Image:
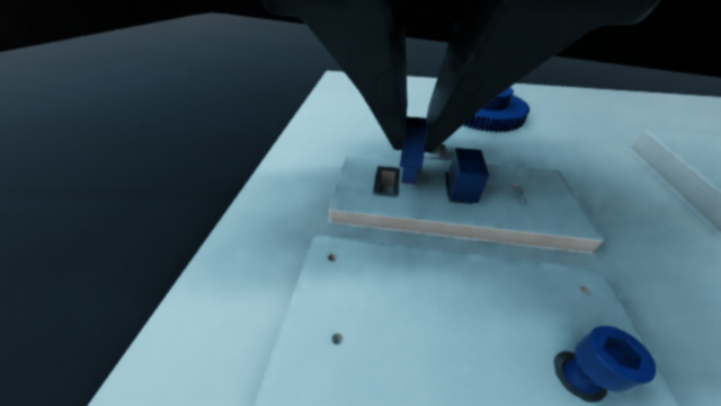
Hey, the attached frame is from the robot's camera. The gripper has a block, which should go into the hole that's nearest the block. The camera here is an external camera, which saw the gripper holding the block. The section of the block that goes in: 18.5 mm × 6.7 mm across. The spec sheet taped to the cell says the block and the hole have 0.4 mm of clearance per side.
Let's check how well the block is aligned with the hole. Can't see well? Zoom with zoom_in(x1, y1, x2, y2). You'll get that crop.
zoom_in(350, 100, 470, 220)
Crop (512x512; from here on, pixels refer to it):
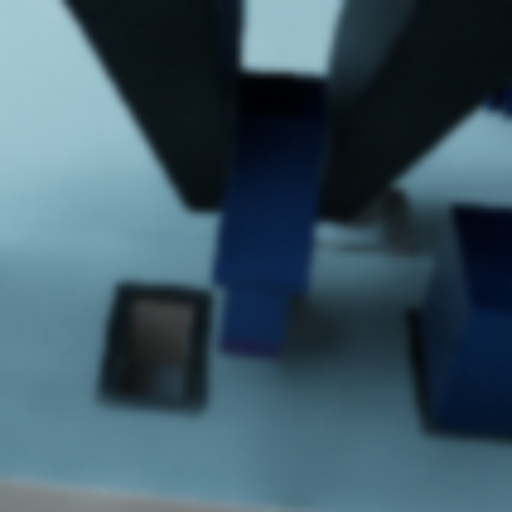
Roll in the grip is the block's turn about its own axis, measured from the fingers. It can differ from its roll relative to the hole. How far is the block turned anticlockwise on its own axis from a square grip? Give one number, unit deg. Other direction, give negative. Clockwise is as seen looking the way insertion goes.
-1
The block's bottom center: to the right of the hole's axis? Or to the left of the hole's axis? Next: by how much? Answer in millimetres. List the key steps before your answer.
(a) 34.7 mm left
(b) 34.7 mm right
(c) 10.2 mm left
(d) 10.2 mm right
Bottom at (252, 307), hole at (157, 343)
Gap along the axis ≈ 6.6 mm
Pushed straight in, it lands at (245, 353)
Its miss has a component of 87.7 px to the right
Scale that way ≈ 8.59 px/mm
Offset = 87.7 / 8.59 = 10.2 mm
=> d
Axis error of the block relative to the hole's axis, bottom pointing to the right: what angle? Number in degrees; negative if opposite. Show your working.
Bottom at (252, 307)
20 mm back along its center line: (275, 148)
If it were straight, that would be at (278, 148)
The difference has a component of 3.0 px to the left
At about 9.9 px/mm, that's 3.0 / 9.9 = 0.3 mm
Its rear end leans asin(0.3 / 20) = 1° that way, so its bottom points to the right
=> 1
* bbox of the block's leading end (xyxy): [217, 259, 284, 360]
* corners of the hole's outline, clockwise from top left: (133, 293), (193, 299), (184, 400), (118, 393)
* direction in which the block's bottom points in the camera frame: [0.00, 0.74, 0.67]
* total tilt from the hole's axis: 1 degree
